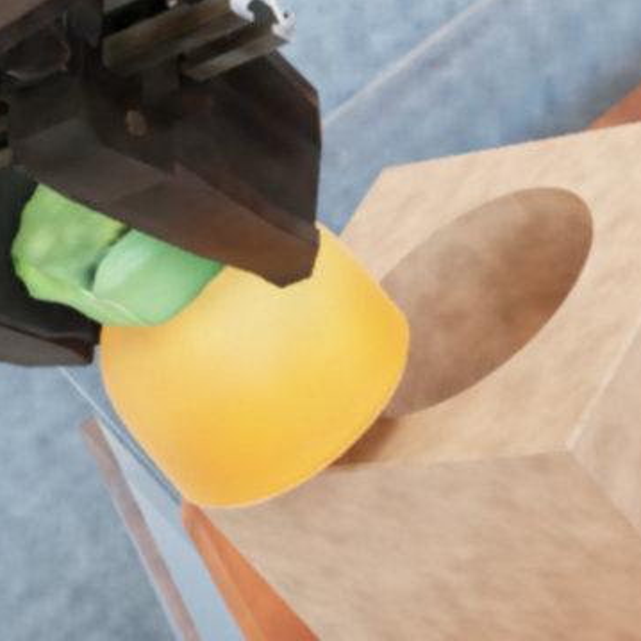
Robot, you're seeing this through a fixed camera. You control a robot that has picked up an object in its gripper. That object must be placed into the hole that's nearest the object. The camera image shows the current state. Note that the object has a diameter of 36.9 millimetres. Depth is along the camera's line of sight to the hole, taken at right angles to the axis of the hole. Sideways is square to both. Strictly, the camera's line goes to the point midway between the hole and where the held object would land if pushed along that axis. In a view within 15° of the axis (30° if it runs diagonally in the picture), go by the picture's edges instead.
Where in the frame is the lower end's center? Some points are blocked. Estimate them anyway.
[298, 410]
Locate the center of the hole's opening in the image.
[461, 300]
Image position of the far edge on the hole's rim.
[412, 249]
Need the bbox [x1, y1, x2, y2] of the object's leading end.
[183, 310, 415, 515]
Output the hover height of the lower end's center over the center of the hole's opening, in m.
0.005 m
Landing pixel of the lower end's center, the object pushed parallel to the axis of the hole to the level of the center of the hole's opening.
[320, 436]
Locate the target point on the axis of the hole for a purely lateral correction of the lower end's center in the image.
[439, 273]
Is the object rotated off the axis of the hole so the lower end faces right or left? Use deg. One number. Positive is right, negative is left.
-1
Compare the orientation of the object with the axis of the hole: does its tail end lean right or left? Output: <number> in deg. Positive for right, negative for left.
1
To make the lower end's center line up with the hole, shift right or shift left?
Right
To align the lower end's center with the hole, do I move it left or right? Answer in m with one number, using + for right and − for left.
0.026
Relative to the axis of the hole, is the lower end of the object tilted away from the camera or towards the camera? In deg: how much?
0 degrees
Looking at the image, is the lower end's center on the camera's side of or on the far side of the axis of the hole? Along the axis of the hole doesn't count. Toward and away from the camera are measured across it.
Camera's side
